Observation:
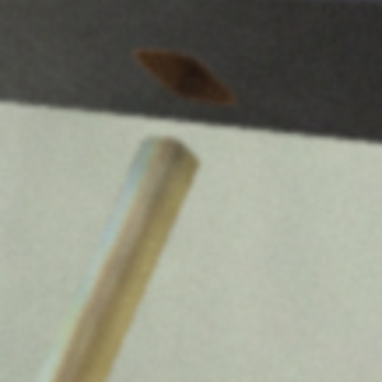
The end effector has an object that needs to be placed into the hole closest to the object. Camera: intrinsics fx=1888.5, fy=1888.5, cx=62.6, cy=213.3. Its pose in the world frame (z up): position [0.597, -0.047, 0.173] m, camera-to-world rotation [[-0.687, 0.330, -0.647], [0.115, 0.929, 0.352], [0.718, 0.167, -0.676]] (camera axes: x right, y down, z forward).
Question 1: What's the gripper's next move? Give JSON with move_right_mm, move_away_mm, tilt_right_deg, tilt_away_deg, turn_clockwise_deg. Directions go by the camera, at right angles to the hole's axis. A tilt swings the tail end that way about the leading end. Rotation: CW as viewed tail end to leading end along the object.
{"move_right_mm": -1.8, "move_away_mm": -1.8, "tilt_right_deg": -3, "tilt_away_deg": 4, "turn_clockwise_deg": 0}
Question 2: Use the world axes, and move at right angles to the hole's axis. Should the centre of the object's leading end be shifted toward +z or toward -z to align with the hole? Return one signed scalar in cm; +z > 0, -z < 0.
-0.01
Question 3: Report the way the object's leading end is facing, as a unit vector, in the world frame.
[-0.76, -0.64, -0.09]
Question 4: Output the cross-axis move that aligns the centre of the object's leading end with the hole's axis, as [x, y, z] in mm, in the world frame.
[1.7, -1.9, -0.1]
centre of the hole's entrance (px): (184, 77)
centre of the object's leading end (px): (172, 149)
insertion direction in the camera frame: [0.45, -0.86, 0.26]
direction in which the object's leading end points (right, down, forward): [0.39, -0.86, 0.33]
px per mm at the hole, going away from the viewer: 4.2
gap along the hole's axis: 0.56 cm
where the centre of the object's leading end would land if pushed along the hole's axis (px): (200, 93)
